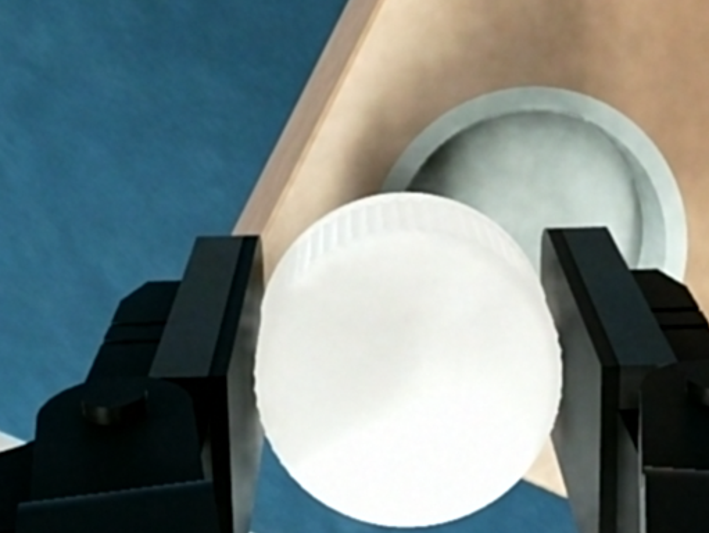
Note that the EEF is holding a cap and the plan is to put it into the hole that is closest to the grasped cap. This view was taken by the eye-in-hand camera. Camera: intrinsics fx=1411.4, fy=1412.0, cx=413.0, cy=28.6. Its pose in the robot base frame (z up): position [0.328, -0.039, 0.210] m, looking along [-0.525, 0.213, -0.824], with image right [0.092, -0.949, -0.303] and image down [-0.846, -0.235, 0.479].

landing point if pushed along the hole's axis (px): (369, 279)

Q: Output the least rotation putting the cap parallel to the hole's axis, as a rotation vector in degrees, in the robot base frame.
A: [7, 3, -3]
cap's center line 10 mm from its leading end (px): (407, 365)
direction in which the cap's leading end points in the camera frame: [-0.05, -0.10, 0.99]
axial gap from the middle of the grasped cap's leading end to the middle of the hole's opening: 24.9 mm
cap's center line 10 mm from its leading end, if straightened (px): (421, 363)

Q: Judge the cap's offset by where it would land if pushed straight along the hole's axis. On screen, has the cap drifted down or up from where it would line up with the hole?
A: Down

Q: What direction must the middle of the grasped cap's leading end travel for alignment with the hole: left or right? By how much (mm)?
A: right, 21.1 mm

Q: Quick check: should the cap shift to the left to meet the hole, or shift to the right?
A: It should shift to the right.

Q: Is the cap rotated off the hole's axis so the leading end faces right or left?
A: right
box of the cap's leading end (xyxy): [258, 192, 548, 475]
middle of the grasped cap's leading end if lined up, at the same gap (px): (588, 301)

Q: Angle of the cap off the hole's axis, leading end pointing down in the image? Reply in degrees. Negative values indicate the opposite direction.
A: -1.4

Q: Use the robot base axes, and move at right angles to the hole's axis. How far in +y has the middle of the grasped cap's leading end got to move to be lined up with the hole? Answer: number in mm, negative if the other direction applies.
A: -18.2
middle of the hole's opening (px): (530, 251)
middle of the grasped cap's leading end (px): (404, 335)

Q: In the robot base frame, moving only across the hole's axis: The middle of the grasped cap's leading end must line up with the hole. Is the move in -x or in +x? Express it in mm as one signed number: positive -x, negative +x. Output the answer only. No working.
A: -2.5

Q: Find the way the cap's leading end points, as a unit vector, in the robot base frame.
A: [-0.44, 0.28, -0.85]
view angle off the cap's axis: 18.1°
